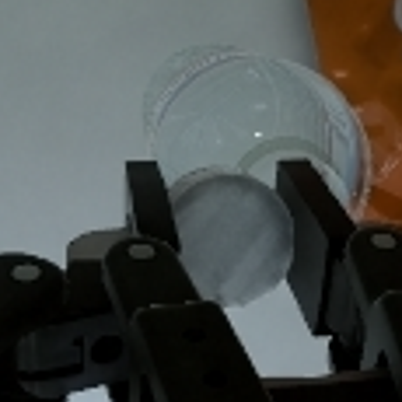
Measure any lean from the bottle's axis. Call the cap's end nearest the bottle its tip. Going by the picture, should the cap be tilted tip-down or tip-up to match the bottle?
tip-up
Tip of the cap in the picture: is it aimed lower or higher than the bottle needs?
lower
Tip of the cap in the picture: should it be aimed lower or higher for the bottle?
higher
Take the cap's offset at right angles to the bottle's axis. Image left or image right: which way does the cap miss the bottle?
Image left
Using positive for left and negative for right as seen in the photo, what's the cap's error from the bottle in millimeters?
+20.6 mm
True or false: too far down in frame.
True
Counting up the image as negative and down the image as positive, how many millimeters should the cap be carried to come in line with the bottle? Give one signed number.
-1.4 mm
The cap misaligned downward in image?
Yes
